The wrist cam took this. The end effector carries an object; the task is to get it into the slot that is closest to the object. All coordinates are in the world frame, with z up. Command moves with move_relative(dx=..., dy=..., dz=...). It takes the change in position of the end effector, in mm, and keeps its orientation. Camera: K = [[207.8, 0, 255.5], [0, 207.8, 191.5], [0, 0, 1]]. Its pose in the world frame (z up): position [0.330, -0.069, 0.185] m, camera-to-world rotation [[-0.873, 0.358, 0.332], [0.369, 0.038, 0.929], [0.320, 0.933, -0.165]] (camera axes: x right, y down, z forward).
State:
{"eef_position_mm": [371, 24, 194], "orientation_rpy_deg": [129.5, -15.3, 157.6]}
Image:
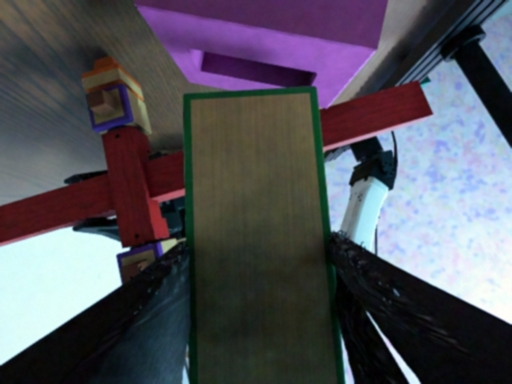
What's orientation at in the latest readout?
[129.5, -15.3, 157.6]

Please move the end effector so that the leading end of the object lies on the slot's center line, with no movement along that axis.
move_relative(dx=7, dy=11, dz=-4)
